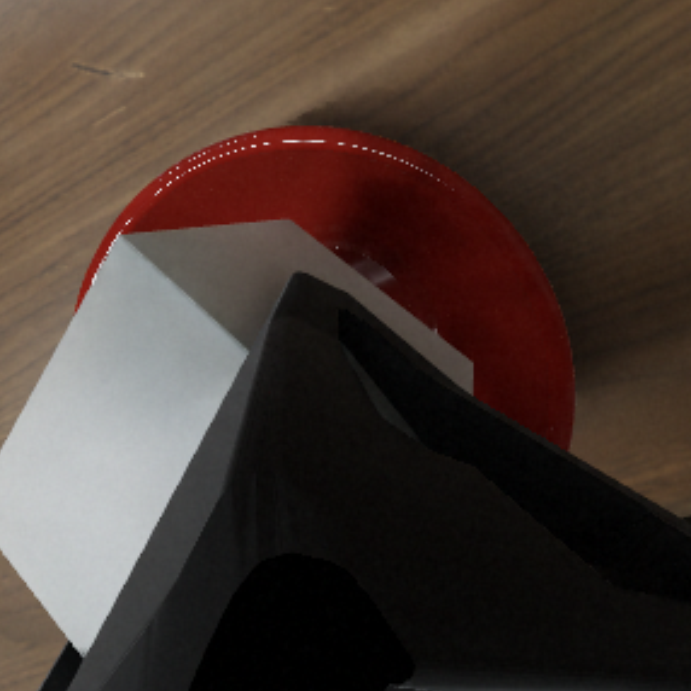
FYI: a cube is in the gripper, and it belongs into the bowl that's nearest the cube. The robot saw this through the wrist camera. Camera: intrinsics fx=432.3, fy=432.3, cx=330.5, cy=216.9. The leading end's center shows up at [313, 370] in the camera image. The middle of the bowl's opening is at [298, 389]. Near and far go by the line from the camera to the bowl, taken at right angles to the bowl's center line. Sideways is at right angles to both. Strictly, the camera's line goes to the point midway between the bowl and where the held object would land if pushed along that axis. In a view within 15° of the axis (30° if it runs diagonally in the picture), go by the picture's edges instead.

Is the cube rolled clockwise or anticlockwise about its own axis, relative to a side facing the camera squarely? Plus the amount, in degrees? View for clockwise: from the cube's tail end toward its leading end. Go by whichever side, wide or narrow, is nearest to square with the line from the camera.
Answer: Anticlockwise, 7.0 degrees

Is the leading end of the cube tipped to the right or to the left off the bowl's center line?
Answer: Right

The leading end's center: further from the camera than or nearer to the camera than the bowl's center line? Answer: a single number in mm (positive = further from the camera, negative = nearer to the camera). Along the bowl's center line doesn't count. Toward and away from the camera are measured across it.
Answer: -11

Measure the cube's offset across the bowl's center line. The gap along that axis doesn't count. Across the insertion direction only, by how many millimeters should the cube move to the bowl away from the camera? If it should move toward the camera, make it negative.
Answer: +11 mm
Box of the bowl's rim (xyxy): [91, 150, 553, 616]
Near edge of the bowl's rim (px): [415, 177]
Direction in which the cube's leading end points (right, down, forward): [0.32, -0.04, 0.95]
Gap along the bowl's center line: 7 mm
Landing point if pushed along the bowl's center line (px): [318, 361]
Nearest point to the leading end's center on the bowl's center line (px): [293, 399]
